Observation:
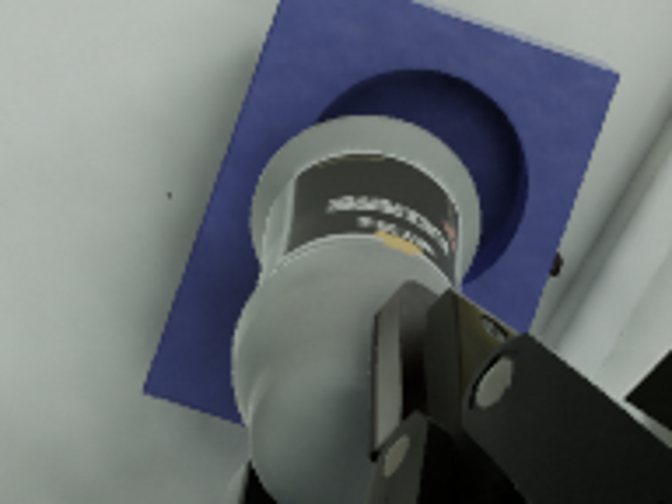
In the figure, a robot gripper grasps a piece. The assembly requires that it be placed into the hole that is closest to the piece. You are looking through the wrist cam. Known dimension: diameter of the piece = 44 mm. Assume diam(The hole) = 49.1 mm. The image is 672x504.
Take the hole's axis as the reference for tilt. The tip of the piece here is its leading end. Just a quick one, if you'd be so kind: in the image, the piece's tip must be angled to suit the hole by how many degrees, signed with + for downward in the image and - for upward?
+14°
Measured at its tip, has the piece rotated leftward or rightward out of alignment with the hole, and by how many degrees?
Rightward, 2°
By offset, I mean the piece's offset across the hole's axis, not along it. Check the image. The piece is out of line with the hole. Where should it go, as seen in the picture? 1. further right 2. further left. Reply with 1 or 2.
1
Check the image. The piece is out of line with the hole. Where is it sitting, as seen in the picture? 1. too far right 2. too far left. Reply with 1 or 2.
2
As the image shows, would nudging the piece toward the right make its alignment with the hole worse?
No
